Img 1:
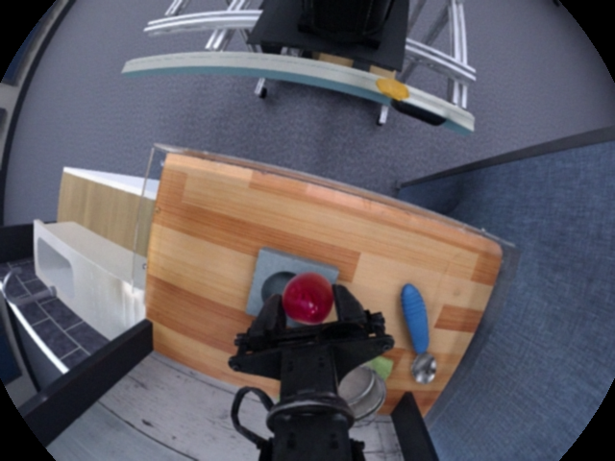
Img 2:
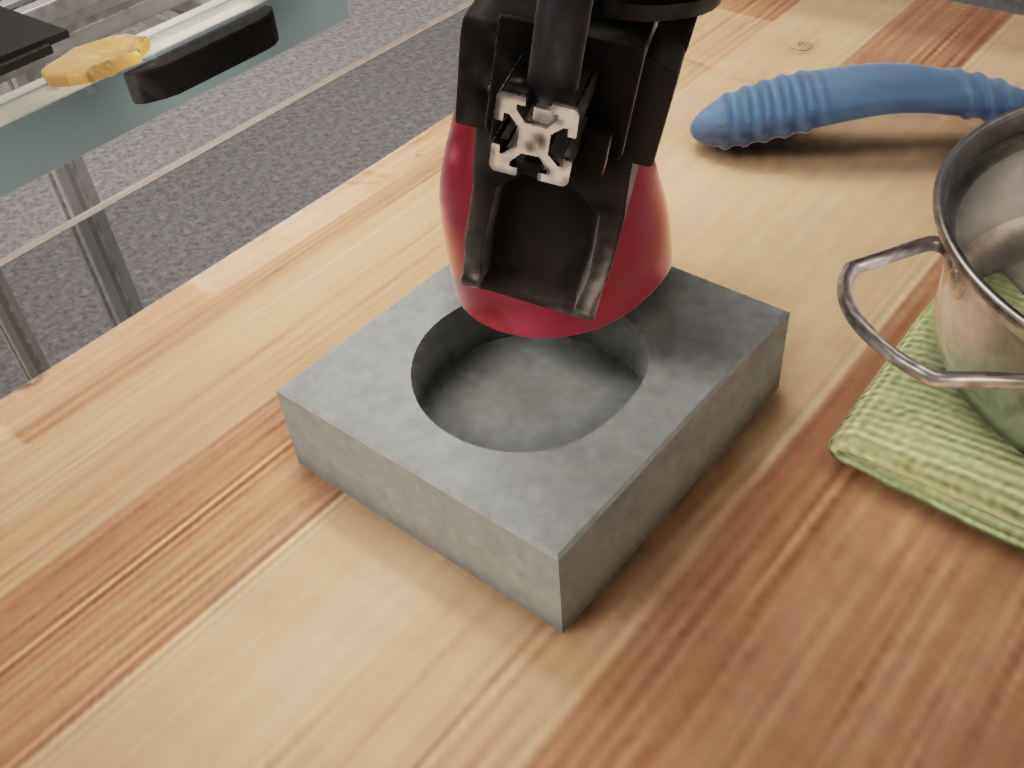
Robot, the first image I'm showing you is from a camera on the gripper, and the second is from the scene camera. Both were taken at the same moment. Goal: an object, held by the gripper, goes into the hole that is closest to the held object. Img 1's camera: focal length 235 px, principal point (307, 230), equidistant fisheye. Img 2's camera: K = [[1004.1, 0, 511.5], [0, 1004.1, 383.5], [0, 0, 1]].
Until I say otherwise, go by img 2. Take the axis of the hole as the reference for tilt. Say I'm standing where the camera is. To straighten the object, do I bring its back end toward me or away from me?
Toward

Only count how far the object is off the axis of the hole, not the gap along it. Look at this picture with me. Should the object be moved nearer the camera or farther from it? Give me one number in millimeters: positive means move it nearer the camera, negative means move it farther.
+19.8 mm

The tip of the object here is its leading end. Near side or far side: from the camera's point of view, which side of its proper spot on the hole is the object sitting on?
Far side

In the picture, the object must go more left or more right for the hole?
More left

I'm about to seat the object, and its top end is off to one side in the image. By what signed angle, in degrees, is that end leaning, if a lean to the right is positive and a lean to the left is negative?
-5°
